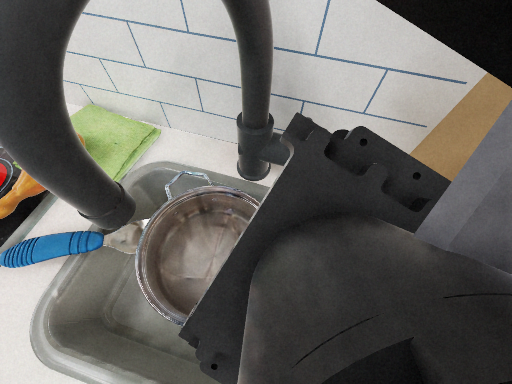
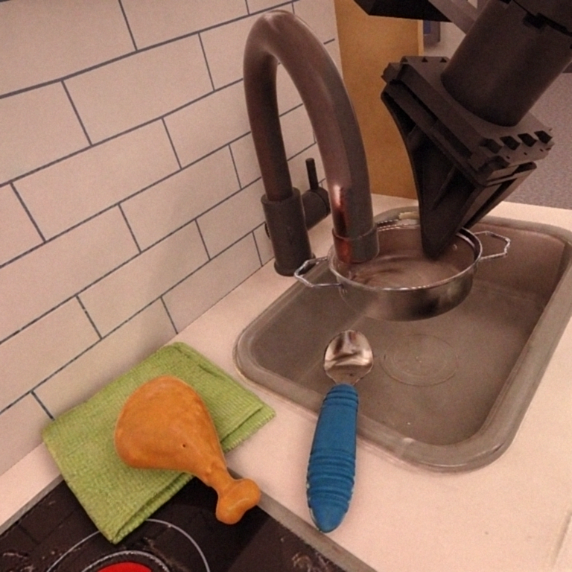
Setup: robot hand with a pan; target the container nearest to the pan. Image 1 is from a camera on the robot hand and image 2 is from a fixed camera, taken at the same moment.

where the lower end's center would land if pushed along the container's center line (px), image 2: (403, 292)
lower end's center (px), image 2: (403, 288)
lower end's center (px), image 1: (214, 257)
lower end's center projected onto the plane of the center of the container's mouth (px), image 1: (215, 258)
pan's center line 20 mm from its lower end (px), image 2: (402, 263)
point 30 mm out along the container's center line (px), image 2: (414, 256)
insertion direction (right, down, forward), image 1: [-0.03, 0.50, 0.86]
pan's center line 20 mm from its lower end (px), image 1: (213, 250)
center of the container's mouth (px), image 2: (415, 291)
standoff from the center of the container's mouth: 3.6 mm
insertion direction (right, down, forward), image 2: [0.20, 0.80, 0.56]
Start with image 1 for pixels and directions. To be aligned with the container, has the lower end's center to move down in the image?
yes
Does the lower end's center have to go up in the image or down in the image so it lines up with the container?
down
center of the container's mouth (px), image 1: (216, 268)
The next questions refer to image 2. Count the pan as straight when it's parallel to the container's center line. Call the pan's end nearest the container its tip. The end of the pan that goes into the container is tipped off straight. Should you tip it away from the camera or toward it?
away
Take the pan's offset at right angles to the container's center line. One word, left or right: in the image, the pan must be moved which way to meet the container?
right
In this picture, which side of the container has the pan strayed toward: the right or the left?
It has strayed toward the left.
